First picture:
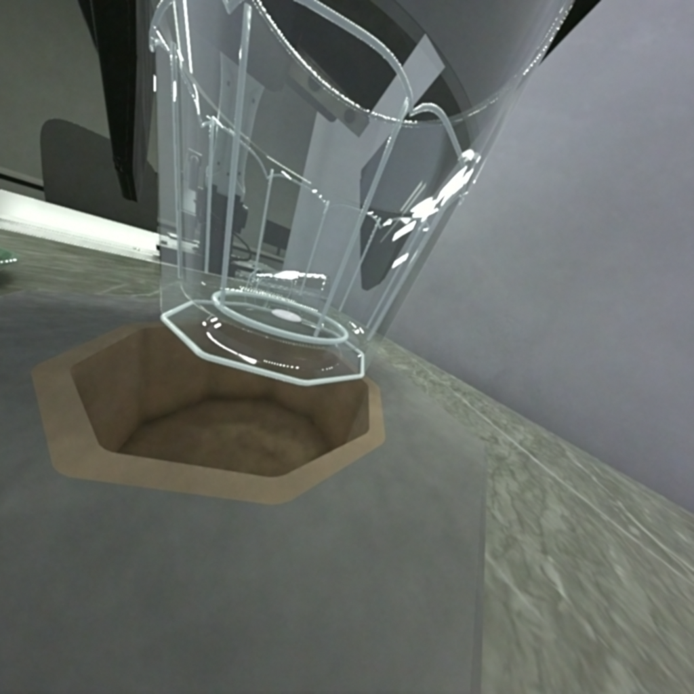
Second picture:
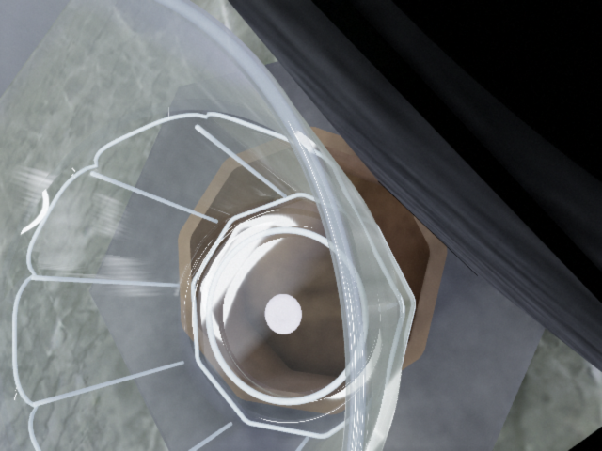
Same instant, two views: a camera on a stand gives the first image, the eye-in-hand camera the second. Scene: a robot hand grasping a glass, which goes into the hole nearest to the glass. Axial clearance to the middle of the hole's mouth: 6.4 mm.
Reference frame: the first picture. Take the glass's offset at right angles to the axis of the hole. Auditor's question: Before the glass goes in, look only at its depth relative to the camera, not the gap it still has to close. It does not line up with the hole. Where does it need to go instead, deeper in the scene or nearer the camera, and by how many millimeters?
Nearer the camera, 12.4 mm
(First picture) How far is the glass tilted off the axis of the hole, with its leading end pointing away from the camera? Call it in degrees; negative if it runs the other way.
-1
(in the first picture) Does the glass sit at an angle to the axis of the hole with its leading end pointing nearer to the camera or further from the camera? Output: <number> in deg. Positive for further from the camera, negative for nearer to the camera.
-1
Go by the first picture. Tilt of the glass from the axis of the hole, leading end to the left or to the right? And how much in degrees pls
2° left
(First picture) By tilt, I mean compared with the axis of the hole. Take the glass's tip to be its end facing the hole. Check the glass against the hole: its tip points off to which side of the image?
Left
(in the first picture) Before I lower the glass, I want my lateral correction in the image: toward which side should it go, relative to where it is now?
The left.
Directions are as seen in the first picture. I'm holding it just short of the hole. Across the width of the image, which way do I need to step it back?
To the left.
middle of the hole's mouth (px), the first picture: (260, 367)
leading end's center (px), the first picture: (280, 337)
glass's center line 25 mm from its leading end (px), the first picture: (301, 264)
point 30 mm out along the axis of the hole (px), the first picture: (282, 266)
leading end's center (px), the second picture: (294, 312)
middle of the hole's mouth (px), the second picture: (298, 265)
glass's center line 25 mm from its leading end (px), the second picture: (252, 317)
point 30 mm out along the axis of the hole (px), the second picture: (253, 255)
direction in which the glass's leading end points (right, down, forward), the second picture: [0.35, 0.11, 0.93]
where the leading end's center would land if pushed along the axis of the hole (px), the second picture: (302, 312)
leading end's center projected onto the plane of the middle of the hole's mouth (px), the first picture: (276, 353)
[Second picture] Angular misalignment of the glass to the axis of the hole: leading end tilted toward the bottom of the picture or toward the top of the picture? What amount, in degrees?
2° up
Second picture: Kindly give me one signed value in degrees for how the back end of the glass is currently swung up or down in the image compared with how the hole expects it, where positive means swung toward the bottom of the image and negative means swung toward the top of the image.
+2°
